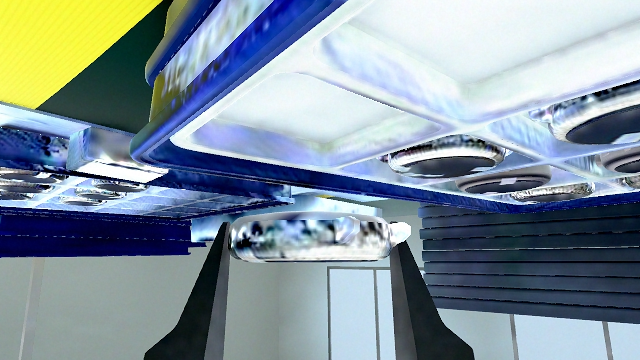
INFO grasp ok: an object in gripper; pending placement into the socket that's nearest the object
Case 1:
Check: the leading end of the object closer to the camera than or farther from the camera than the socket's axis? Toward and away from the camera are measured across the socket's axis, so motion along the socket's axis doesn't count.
closer
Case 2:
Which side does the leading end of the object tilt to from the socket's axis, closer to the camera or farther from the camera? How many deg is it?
0°
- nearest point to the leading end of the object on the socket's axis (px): [312, 217]
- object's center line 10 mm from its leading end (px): [310, 252]
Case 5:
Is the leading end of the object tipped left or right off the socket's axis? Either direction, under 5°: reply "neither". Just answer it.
neither
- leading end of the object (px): [311, 216]
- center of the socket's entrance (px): [312, 135]
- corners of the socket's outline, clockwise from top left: [181, 141], [282, 68], [452, 129], [326, 167]
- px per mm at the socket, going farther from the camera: 1.0
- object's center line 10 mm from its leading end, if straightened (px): [311, 252]
